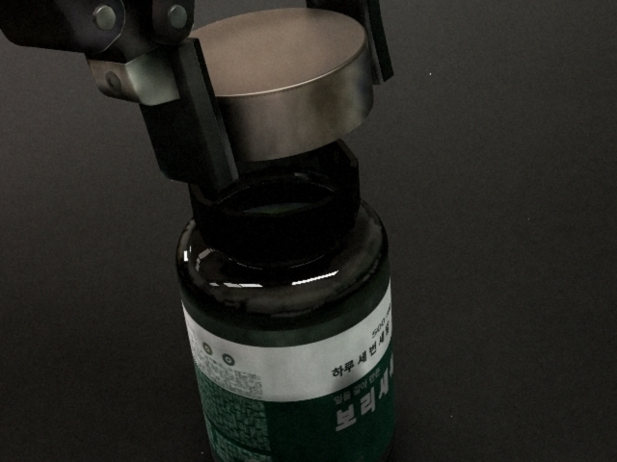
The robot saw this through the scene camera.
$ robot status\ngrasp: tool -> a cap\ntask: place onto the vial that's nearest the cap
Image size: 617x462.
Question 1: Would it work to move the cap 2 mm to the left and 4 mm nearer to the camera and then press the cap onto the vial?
No. That move goes the wrong way. Swing the cap's upper end 4° to the right and 3° nearer to the camera, pivoting on its lower end. Move the cap 2 mm to the left and 4 mm further from the camera. Then push it straight on.

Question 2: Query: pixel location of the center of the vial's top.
(272, 168)

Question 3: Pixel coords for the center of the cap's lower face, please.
(272, 110)

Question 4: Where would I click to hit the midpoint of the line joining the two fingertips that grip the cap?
(286, 138)

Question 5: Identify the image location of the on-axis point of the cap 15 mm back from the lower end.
(262, 58)

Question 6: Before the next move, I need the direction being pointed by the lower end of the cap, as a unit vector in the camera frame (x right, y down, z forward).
[0.14, 0.83, 0.54]

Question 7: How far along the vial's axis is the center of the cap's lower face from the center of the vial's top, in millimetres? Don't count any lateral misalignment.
20 mm

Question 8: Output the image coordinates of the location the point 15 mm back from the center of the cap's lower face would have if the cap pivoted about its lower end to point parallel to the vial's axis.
(266, 59)

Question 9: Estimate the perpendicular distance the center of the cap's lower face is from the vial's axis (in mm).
4 mm
